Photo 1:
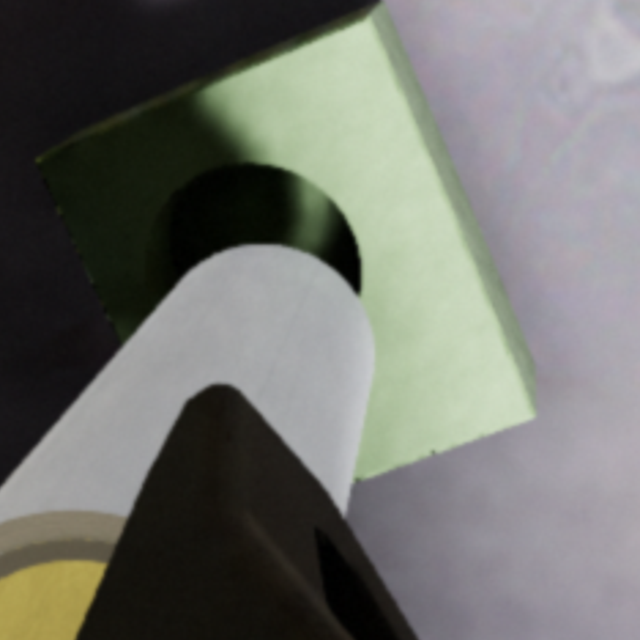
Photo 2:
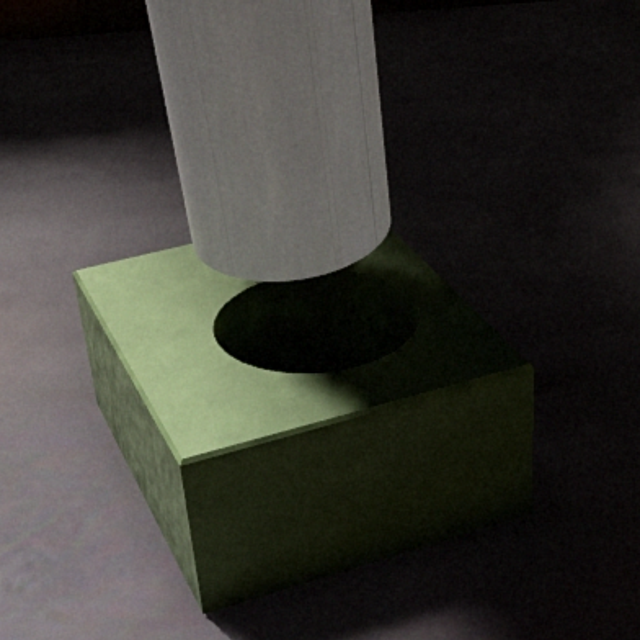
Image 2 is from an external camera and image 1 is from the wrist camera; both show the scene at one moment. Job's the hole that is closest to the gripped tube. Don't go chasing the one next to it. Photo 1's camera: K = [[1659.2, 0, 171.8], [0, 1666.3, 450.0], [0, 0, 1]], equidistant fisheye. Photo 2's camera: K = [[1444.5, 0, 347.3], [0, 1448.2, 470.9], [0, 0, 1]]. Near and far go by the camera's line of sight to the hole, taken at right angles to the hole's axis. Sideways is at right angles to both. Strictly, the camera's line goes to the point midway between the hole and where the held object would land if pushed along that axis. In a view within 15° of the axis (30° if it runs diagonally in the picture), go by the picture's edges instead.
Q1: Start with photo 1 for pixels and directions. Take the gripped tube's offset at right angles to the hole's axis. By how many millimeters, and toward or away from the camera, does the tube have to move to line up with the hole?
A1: 5.7 mm toward the camera.
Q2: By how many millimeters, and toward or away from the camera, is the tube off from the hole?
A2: 5.7 mm away from the camera.
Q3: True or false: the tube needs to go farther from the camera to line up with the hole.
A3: False
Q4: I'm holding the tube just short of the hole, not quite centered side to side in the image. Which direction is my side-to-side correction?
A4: Leftward.
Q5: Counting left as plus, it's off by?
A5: -6.8 mm
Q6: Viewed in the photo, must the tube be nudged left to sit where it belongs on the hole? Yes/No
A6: Yes
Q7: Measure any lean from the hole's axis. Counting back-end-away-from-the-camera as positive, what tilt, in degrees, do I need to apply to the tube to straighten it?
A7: 4 degrees
